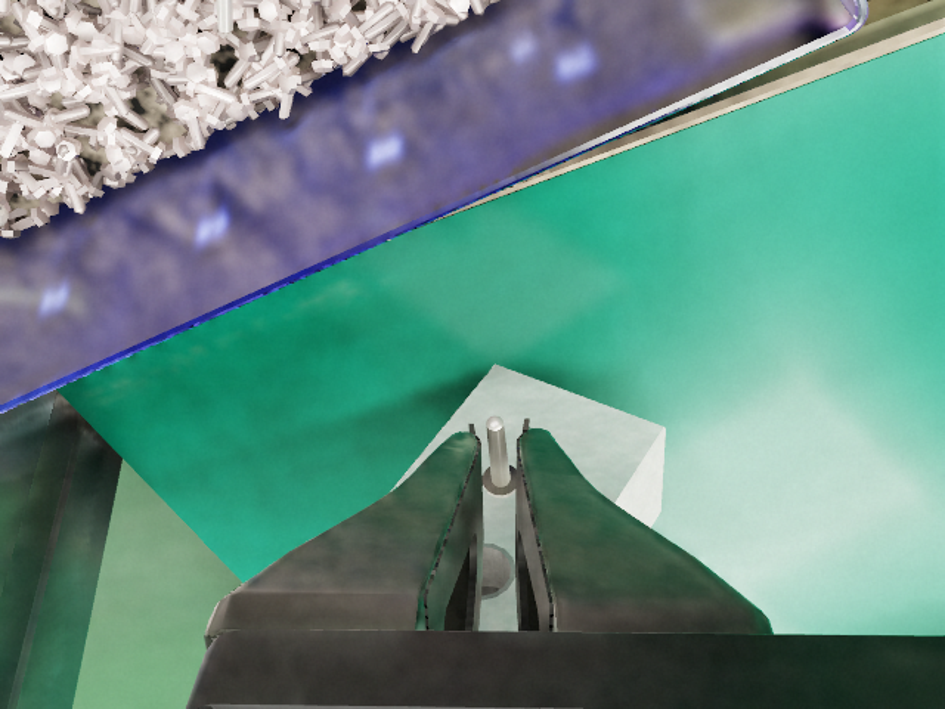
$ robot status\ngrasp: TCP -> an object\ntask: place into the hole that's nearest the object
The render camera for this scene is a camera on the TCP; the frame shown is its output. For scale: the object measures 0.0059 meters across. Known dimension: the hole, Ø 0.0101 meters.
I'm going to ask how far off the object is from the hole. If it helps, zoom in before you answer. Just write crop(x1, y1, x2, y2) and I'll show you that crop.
crop(310, 340, 640, 670)
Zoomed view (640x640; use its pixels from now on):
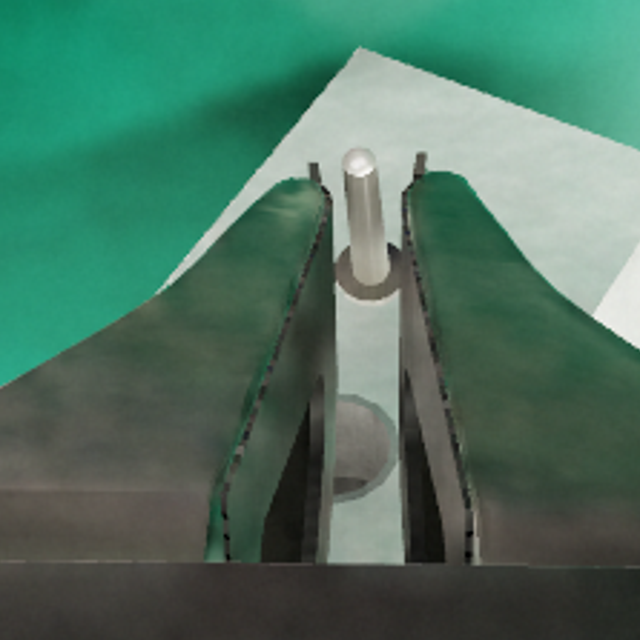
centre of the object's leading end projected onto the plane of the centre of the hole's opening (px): [388, 442]
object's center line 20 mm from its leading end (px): [358, 152]
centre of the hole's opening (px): [333, 447]
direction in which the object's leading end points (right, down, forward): [0.07, 0.59, 0.81]
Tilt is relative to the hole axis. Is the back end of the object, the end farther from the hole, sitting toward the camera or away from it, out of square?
Toward the camera
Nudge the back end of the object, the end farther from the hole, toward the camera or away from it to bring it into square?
Away from it
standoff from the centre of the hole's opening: 22.5 mm
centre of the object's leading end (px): [372, 282]
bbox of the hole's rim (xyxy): [277, 401, 389, 494]
